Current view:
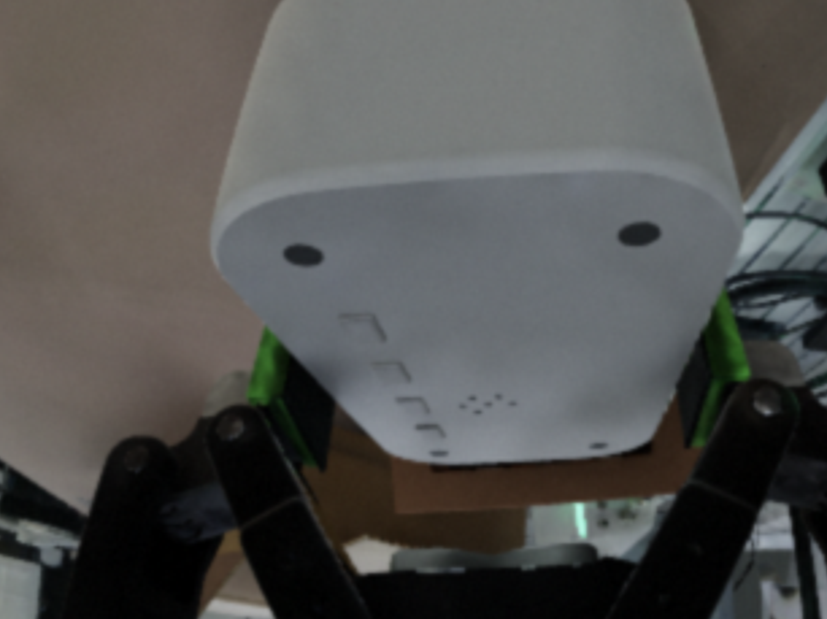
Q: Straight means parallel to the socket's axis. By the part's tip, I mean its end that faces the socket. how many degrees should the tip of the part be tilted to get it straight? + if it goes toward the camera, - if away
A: +10°

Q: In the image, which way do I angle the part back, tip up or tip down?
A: Tip up

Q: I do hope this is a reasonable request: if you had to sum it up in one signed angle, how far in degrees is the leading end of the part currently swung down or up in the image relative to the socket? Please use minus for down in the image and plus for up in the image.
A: -18°
